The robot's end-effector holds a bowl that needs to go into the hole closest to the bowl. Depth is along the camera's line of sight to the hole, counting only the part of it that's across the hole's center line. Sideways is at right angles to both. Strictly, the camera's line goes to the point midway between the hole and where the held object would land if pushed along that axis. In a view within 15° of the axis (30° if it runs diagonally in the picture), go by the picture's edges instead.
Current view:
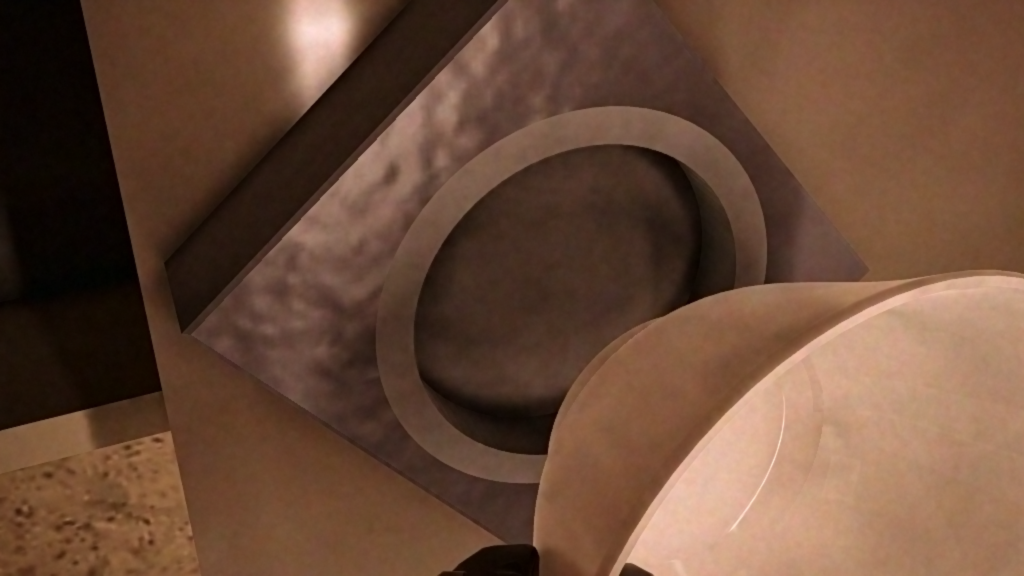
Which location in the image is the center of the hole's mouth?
(582, 309)

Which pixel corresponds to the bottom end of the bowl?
(657, 429)

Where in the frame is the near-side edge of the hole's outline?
(485, 193)

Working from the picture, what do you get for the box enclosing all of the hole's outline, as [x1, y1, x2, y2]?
[413, 144, 736, 454]

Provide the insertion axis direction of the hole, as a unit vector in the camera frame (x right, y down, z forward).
[-0.36, -0.46, 0.81]

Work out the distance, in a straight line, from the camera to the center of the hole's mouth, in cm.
26.8 cm

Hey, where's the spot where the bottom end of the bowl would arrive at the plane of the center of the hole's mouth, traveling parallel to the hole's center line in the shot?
(595, 353)

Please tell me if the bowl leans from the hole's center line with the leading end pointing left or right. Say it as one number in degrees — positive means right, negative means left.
-7.7

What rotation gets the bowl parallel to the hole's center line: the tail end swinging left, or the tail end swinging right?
left

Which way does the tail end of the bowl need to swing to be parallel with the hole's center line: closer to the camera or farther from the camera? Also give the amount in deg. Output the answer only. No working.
farther, 0.2 deg

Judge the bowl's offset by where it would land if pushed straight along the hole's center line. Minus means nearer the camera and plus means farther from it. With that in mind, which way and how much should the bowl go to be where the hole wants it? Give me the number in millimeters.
-13.1 mm

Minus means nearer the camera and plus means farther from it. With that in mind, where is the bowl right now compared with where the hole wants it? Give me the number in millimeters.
+13.1 mm

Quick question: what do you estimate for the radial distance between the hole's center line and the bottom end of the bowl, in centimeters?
1.39 cm
